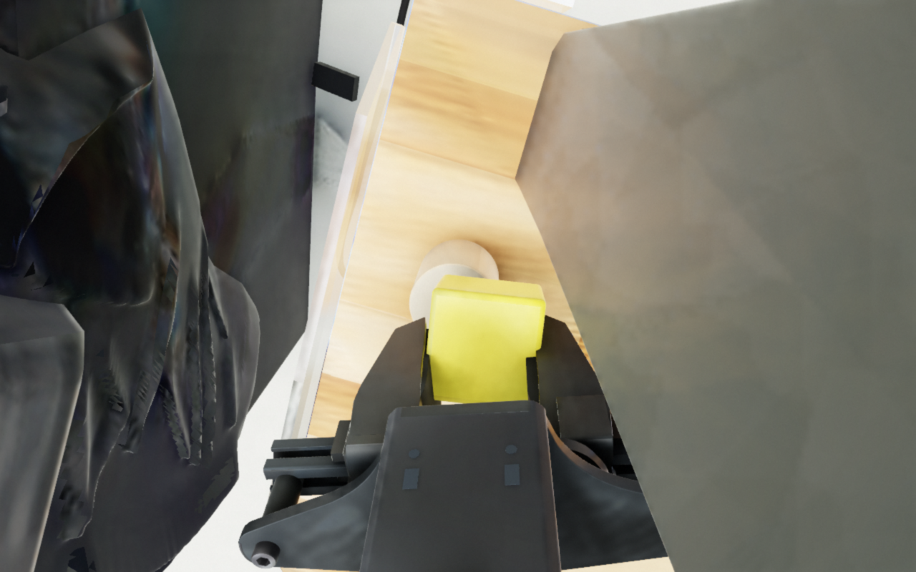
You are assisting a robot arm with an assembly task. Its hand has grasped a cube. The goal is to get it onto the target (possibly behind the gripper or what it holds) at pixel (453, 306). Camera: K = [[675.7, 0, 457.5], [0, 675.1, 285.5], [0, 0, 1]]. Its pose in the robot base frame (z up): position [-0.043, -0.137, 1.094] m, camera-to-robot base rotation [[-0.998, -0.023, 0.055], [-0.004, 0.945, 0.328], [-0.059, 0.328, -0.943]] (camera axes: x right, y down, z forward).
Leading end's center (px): x=486, y=327
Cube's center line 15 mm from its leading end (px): x=485, y=339
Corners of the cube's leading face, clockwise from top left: x=443, y=273, x=541, y=284, x=530, y=381, x=433, y=370
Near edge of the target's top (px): x=458, y=263
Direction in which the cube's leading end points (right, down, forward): [0.08, -0.15, 0.98]
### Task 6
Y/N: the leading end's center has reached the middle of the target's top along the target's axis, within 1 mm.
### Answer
No
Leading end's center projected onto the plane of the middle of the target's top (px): x=487, y=308
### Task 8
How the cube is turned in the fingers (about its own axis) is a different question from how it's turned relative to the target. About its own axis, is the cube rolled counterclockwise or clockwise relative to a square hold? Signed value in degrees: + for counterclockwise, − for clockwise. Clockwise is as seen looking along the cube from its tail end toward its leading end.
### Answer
-10.3
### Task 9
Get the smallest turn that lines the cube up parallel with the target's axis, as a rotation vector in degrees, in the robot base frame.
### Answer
[-10, -1, 0]
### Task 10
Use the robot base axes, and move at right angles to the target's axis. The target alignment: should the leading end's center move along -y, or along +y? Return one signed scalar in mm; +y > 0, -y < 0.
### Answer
-0.5
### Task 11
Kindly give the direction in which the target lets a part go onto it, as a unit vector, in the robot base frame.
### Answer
[0.00, 0.00, -1.00]
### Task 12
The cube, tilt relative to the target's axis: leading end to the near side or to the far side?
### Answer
Far side
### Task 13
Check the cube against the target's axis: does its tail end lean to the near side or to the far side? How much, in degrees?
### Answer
Near side, 10.0°
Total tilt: 10.2°
